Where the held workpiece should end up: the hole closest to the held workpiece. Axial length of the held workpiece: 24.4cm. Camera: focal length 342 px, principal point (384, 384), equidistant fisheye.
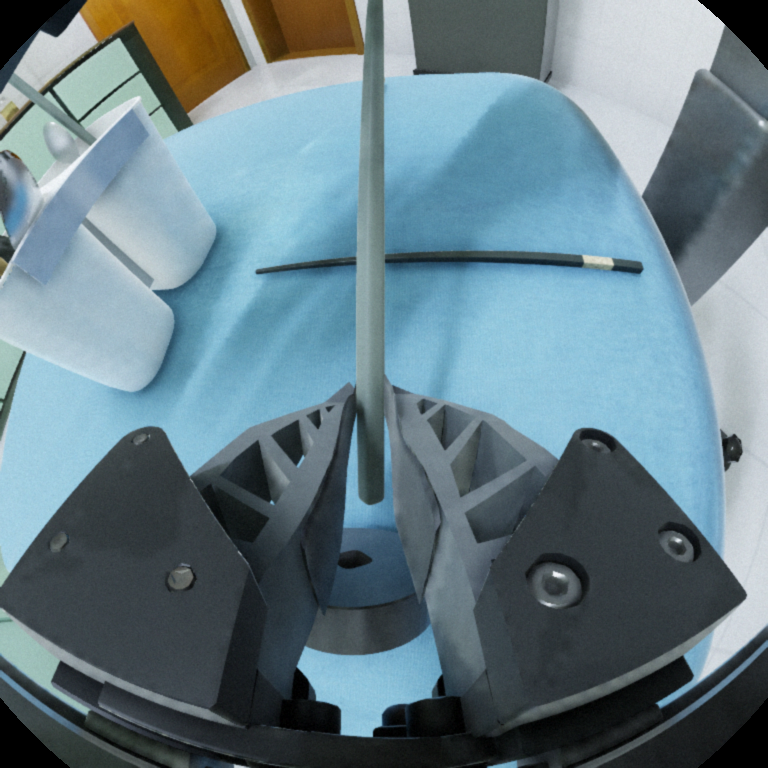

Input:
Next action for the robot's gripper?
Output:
Swing the held workpiece's tail end 12 deg away from the viewer, pivoting on its leading end. Shift the held workpiece 6.6 mm to the left and 3.3 mm away from the viewer. Then push it straight in.
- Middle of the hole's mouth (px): (351, 559)
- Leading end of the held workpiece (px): (371, 500)
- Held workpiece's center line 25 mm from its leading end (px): (370, 423)
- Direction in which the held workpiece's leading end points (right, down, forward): [0.00, 0.98, 0.19]
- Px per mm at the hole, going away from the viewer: 1.3
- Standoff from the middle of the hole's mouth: 22.4 mm
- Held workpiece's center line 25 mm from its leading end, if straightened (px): (371, 420)
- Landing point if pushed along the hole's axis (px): (371, 563)
